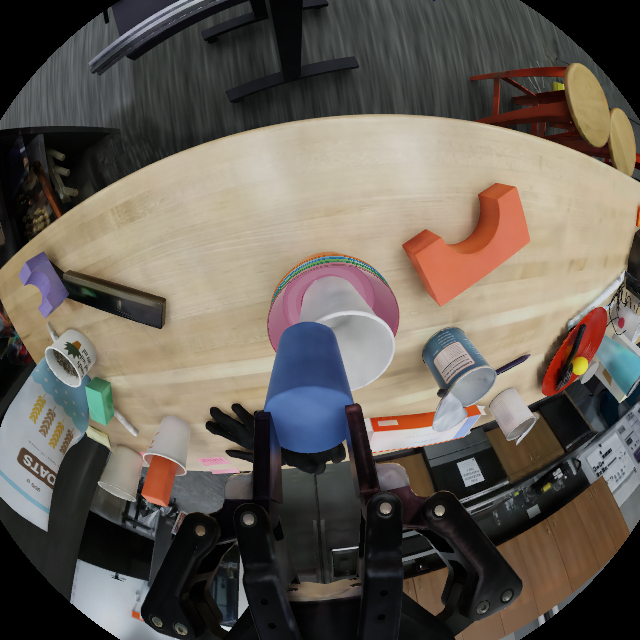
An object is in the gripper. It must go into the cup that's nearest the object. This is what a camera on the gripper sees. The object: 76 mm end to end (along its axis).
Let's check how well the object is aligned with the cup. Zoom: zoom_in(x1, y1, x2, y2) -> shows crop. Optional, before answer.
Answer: zoom_in(140, 230, 410, 500)
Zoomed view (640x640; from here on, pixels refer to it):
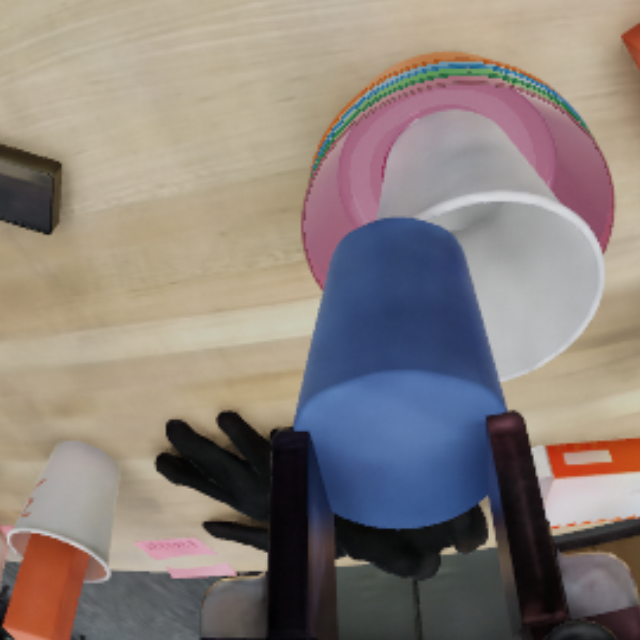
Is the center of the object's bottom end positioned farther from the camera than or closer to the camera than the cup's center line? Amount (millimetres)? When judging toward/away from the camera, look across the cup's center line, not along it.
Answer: 20.6 mm closer
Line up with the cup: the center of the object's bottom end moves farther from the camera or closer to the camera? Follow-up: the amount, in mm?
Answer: 20.6 mm farther
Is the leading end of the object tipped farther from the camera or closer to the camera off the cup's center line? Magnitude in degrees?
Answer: 13° farther
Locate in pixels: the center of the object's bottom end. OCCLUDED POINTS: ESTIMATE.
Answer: x=398, y=278
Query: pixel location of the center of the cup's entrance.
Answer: x=482, y=304
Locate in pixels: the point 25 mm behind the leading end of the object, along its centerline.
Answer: x=401, y=320
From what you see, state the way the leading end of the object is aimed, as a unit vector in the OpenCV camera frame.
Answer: [-0.07, -0.33, 0.94]
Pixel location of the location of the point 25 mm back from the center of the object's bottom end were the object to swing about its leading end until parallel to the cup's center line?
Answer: x=403, y=338
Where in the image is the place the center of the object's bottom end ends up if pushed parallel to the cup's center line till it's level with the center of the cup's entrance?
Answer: x=397, y=264
